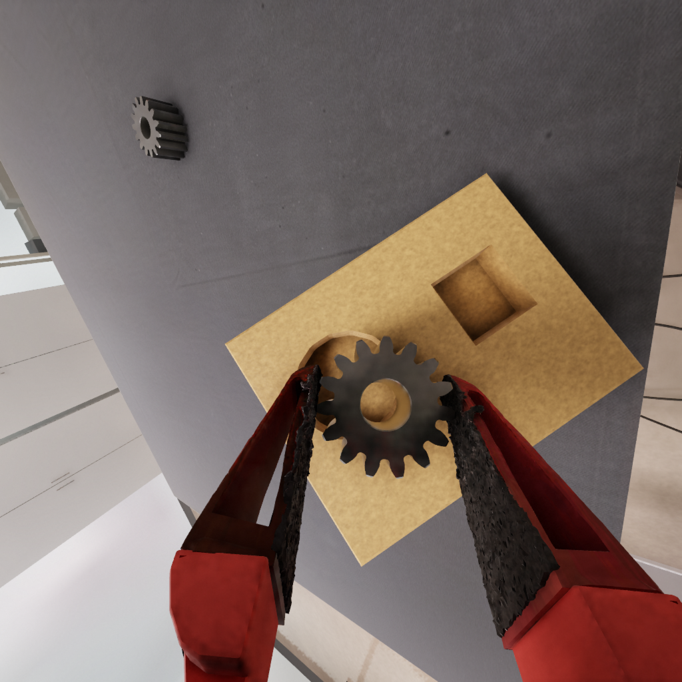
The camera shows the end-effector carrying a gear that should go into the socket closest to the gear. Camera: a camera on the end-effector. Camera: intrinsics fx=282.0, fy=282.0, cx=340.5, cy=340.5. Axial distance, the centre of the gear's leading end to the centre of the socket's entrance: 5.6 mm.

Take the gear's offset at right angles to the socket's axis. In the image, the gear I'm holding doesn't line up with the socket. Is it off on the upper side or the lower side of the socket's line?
lower
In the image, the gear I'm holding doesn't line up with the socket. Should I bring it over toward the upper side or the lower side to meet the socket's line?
upper
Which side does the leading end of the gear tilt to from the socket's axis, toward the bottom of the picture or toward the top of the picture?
down
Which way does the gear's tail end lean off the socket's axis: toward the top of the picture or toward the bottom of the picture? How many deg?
up, 4°
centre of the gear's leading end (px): [377, 402]
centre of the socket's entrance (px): [349, 384]
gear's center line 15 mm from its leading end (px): [381, 403]
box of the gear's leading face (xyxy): [322, 349, 431, 459]
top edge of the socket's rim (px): [349, 330]
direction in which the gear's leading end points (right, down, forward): [0.02, 0.19, 0.98]
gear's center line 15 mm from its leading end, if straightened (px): [381, 406]
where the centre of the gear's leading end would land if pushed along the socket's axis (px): [375, 400]
